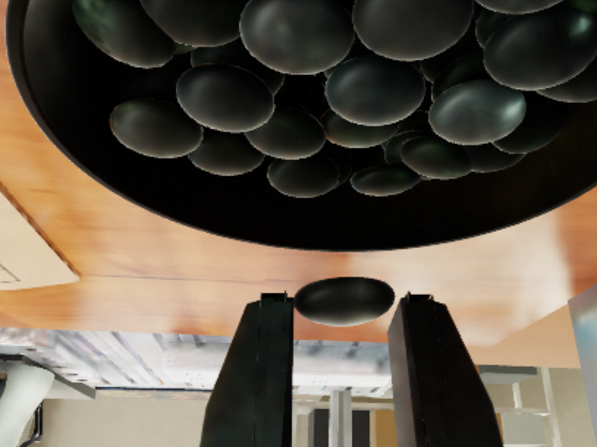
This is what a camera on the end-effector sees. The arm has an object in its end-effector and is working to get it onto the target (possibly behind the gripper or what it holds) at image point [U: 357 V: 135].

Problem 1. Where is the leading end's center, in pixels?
(343, 290)

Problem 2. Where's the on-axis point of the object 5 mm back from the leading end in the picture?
(345, 314)

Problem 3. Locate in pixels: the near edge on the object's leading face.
(343, 274)

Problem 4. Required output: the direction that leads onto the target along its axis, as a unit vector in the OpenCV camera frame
[0.01, -0.87, 0.50]

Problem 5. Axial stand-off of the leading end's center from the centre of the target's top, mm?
40 mm

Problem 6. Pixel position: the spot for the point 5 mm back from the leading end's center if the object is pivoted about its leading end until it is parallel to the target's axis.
(343, 314)

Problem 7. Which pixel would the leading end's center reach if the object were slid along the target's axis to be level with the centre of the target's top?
(345, 130)
